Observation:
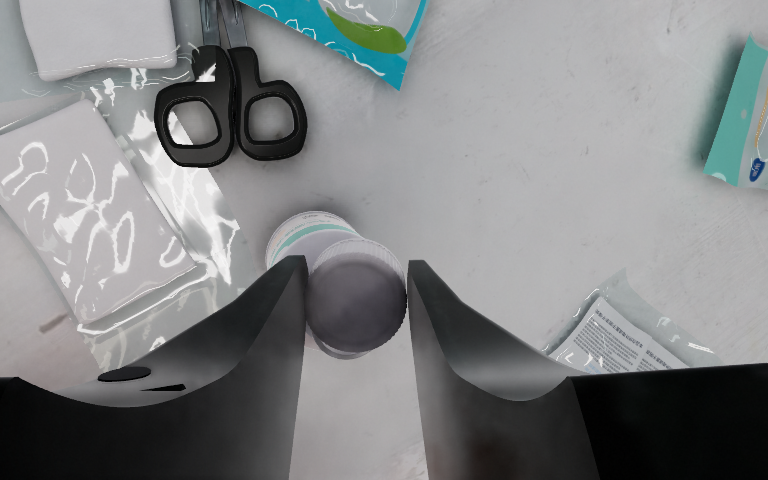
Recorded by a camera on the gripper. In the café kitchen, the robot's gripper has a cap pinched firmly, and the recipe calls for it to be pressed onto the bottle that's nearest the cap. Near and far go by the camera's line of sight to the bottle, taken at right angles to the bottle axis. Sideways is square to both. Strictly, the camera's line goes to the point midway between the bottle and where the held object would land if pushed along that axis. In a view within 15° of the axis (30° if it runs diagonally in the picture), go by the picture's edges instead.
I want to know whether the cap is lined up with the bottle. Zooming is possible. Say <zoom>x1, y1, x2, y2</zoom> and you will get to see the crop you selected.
<zoom>230, 160, 500, 430</zoom>
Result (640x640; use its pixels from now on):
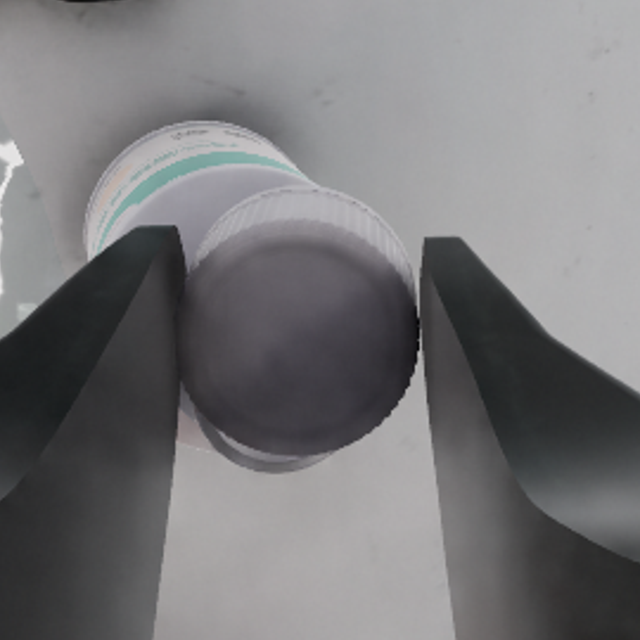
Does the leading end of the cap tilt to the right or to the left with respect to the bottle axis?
Right
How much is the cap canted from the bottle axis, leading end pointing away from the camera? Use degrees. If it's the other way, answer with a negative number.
7
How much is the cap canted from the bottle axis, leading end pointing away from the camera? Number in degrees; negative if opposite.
7
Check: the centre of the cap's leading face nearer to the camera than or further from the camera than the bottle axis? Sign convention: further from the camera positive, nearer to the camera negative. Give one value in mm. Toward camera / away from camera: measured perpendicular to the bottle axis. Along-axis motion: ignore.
-10.2
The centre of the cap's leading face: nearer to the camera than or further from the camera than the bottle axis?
Nearer
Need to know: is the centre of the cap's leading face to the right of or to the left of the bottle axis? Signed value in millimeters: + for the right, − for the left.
8.0
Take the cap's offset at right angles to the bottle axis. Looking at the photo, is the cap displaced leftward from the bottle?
No
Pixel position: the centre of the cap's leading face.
(301, 296)
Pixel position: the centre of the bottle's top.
(282, 388)
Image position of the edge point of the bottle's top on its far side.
(326, 459)
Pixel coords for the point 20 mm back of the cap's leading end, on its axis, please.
(295, 341)
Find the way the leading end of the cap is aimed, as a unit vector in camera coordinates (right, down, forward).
[-0.01, -0.17, 0.99]
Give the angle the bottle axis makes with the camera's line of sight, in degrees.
21°
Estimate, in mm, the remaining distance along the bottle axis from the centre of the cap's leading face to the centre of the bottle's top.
3.2 mm
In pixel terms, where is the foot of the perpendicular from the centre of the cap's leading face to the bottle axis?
(286, 397)
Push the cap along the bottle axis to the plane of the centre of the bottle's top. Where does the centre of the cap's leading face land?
(297, 290)
